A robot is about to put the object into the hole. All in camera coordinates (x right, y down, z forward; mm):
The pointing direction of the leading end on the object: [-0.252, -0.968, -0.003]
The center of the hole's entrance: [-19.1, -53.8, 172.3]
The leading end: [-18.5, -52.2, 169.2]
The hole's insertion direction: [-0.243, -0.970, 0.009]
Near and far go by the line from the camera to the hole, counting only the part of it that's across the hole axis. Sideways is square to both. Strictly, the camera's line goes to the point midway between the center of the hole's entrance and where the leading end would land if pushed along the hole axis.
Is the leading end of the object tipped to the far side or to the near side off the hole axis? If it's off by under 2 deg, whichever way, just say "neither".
neither
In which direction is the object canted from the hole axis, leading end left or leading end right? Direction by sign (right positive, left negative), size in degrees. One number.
-1
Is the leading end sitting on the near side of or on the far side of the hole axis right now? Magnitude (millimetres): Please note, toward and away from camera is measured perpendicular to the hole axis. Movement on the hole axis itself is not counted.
Near side, 3.1 mm
